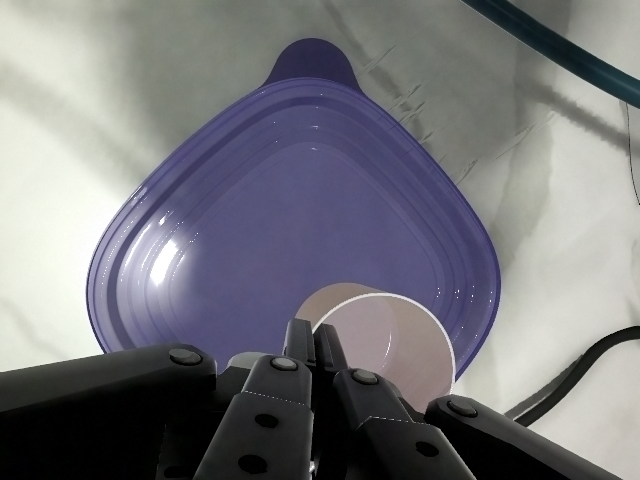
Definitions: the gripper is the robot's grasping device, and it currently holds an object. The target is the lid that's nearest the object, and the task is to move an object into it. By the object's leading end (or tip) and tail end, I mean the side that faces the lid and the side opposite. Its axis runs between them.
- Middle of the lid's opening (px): (313, 293)
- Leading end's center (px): (343, 336)
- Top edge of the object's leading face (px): (343, 283)
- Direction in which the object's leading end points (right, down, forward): [-0.16, -0.01, 0.99]
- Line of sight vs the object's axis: 18°
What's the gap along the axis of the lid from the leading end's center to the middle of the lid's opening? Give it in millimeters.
Can't tell exactly from nearly end-on: roughly 8 to 28 mm. A side view would help.
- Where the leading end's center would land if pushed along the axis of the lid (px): (332, 323)
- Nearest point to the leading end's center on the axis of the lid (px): (323, 302)
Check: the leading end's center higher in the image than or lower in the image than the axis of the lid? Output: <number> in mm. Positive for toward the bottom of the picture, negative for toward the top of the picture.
14.0
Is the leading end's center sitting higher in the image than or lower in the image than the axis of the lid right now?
Lower
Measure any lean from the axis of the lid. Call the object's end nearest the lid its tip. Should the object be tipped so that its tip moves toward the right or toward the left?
Its tip should move toward the left.
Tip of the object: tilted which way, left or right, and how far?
2° to the right
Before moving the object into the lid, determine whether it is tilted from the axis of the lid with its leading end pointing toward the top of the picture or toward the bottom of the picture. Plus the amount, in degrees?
2° down
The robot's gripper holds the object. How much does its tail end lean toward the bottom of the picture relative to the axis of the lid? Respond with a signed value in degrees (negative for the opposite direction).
-2
